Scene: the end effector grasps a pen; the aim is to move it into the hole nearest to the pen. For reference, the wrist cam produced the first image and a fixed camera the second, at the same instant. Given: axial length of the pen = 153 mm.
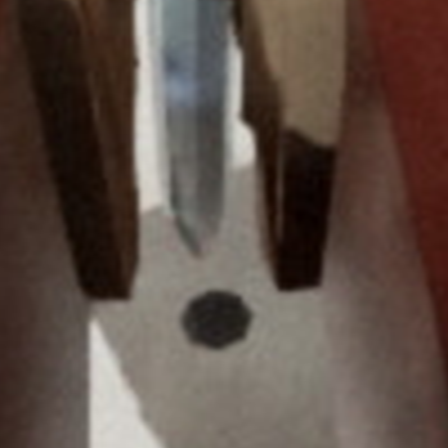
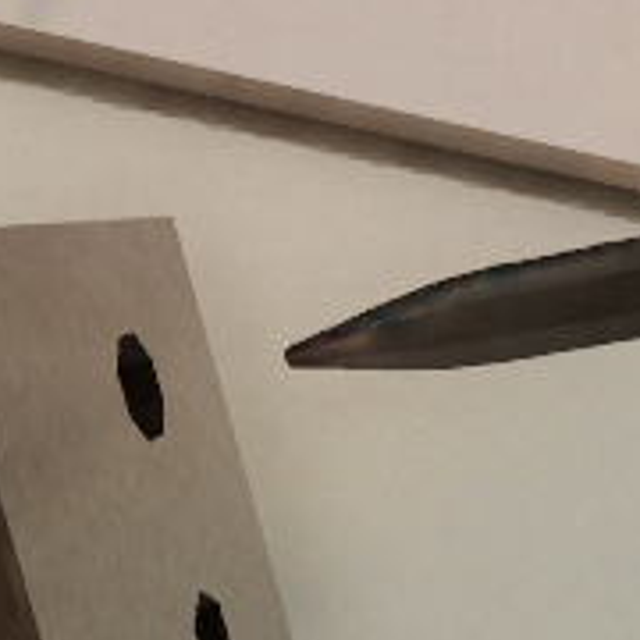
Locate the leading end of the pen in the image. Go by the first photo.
[200, 254]
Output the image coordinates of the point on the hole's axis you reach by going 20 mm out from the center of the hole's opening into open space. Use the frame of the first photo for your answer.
[192, 233]
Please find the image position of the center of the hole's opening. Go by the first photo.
[216, 319]
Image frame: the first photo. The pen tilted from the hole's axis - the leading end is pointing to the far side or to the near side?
far side
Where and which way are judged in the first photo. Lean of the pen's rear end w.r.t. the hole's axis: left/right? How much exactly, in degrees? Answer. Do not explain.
right, 4.7°
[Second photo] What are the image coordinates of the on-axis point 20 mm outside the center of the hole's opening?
[380, 322]
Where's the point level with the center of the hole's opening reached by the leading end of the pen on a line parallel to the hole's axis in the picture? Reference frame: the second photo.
[154, 393]
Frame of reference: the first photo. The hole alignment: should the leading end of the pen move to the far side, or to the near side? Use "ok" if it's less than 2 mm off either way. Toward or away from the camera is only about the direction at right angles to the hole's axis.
near side
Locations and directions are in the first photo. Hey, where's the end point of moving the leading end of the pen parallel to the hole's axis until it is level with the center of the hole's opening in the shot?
[213, 301]
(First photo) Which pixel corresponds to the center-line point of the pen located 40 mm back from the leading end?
[187, 64]
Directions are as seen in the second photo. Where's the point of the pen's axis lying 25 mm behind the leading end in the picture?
[592, 294]
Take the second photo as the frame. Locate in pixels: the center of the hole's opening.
[141, 386]
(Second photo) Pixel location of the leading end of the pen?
[286, 358]
